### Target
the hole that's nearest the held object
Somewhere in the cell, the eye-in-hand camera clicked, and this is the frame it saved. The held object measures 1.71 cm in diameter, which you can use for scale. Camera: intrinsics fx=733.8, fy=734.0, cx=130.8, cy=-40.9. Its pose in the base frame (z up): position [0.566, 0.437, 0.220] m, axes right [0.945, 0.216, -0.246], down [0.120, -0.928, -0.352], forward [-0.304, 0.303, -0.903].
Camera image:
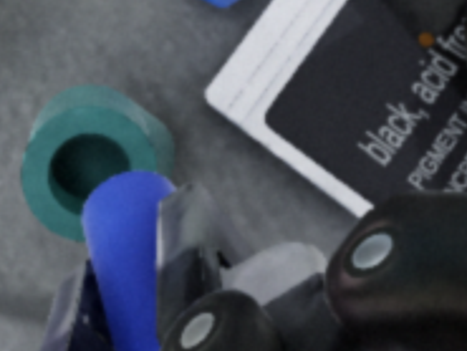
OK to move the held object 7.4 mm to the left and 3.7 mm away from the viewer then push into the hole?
Not yet. Tilt the held object's rear end 8.5 degrees to the left and 22.7 degrees toward the viewer, pivoting on its leading end. Then make that move, and guide it straight in.
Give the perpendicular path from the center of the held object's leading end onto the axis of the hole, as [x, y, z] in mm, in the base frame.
[-6.1, -5.6, 0.6]
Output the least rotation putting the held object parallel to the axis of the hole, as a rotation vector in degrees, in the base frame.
[-19, -15, 3]
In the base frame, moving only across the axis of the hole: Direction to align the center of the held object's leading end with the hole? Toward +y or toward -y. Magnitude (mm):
5.6 mm -y
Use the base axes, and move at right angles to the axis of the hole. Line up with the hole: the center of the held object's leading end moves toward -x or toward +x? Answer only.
-x
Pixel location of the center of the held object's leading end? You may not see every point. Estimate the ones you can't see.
(130, 210)
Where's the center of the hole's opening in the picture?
(89, 174)
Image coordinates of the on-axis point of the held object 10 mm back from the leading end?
(144, 253)
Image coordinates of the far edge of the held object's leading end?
(130, 249)
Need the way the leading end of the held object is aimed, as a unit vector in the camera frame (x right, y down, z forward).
[-0.22, -0.38, 0.90]
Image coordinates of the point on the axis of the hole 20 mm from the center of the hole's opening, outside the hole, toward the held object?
(89, 206)
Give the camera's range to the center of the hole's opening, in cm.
16.6 cm
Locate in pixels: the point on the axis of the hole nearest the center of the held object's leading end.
(89, 236)
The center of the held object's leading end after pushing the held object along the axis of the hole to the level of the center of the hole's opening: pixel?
(122, 155)
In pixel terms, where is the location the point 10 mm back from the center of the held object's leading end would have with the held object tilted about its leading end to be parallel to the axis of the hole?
(134, 232)
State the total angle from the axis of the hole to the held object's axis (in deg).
24.1
